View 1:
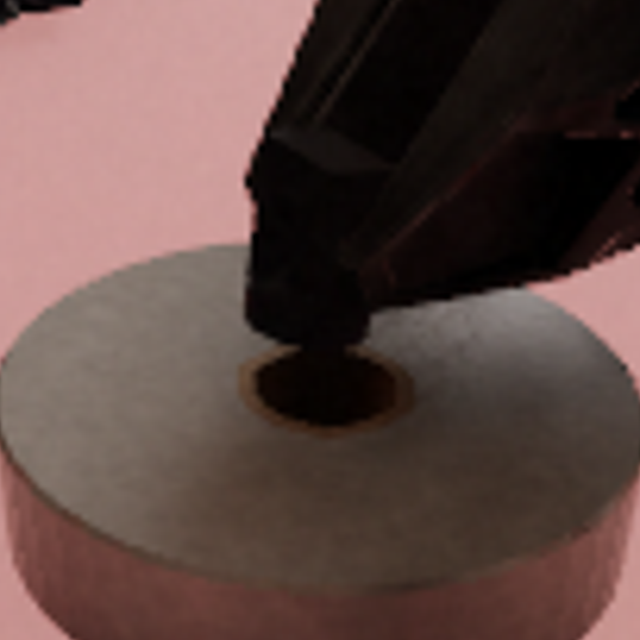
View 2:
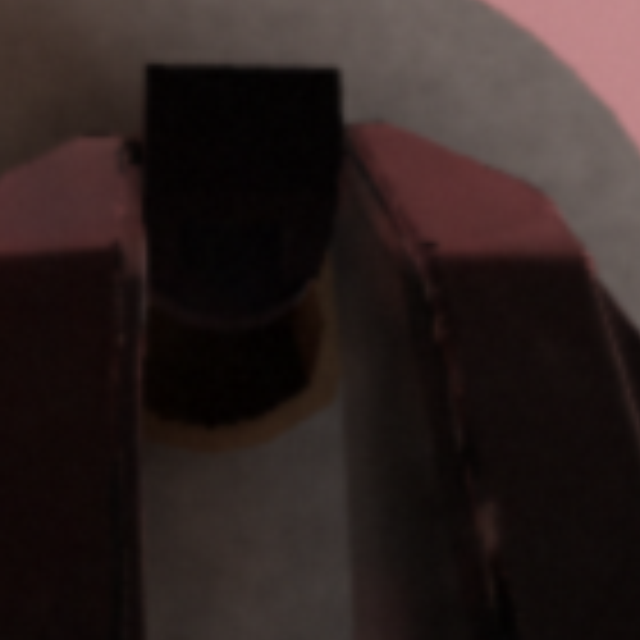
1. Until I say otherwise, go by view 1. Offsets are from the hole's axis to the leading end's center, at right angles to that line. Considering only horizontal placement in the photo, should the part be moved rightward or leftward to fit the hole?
It should be moved rightward.
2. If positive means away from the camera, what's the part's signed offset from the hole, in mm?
-1 mm
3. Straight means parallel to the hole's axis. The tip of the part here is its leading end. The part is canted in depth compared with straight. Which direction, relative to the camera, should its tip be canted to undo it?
Away from the camera
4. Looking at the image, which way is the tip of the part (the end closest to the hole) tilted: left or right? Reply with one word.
left
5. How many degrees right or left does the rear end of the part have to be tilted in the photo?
6.5° left.
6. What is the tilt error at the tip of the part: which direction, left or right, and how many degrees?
Left, 6.5°
